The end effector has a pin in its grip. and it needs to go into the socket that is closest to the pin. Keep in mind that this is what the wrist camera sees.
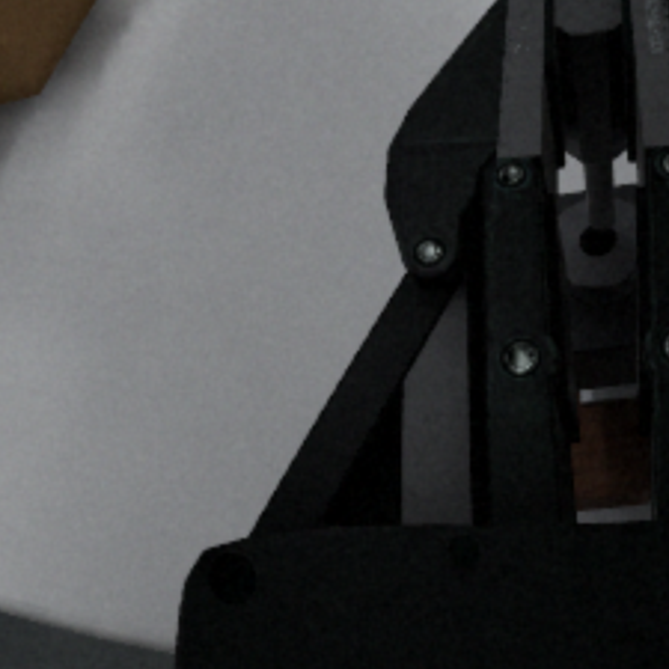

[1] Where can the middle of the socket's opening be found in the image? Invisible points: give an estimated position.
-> [598, 240]
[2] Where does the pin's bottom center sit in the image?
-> [602, 222]
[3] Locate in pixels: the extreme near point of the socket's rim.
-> [601, 253]
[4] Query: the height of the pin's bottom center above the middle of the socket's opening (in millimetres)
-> 4
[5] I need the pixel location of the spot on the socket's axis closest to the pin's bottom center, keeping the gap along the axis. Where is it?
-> [594, 229]
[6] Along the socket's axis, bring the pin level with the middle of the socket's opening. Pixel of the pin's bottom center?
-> [605, 232]
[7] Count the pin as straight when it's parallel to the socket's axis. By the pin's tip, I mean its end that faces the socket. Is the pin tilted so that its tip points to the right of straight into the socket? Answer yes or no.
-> no
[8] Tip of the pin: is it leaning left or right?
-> Left.
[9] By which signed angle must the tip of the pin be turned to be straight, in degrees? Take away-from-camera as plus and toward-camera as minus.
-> +3°
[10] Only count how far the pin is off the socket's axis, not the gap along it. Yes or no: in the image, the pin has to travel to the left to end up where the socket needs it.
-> Yes
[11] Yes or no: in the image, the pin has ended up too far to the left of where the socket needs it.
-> No
